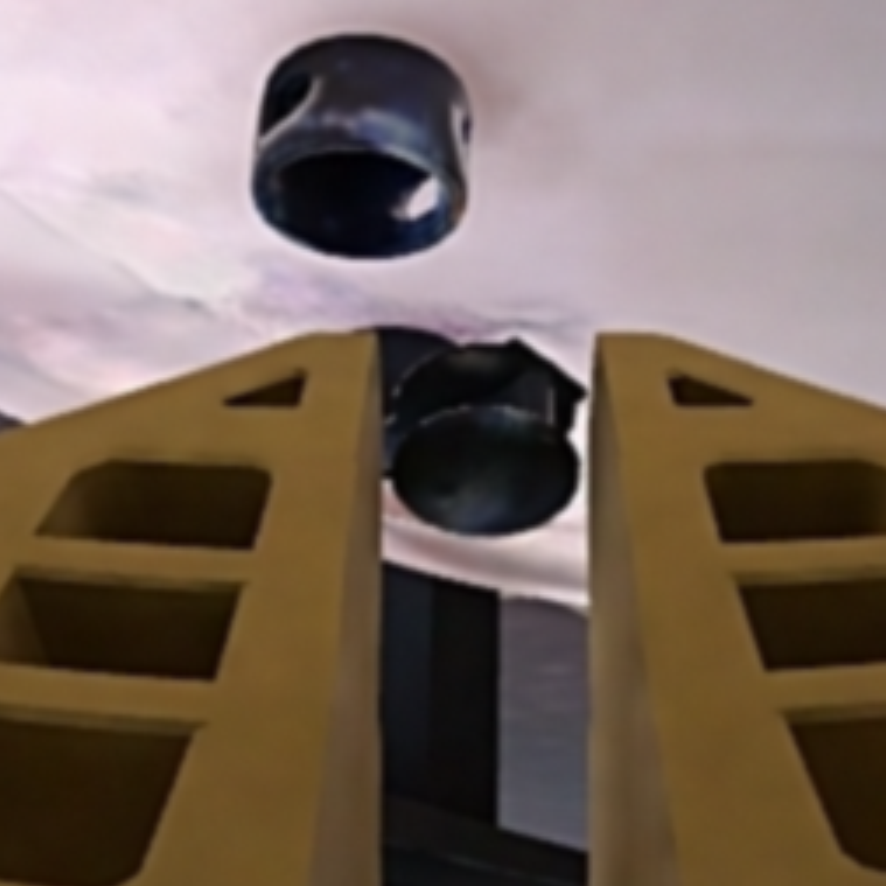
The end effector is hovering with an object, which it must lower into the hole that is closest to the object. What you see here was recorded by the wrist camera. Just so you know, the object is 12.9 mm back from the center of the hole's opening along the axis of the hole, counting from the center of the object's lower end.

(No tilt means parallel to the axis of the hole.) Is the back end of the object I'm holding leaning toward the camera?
Yes.

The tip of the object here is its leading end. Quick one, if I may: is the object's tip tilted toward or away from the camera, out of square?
Away

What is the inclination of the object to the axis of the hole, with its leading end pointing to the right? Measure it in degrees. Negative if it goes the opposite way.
0

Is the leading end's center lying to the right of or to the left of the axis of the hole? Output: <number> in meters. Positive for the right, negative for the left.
0.0100

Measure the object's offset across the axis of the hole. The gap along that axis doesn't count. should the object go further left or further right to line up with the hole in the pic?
further left

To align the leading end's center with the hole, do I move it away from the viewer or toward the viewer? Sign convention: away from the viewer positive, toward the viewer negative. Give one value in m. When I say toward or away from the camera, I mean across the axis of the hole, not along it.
-0.0060
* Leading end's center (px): (485, 403)
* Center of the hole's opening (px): (357, 204)
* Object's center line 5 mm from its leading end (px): (485, 455)
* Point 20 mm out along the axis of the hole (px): (338, 449)
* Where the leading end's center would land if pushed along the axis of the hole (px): (487, 255)
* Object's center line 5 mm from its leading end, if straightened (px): (484, 465)
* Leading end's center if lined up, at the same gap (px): (345, 357)
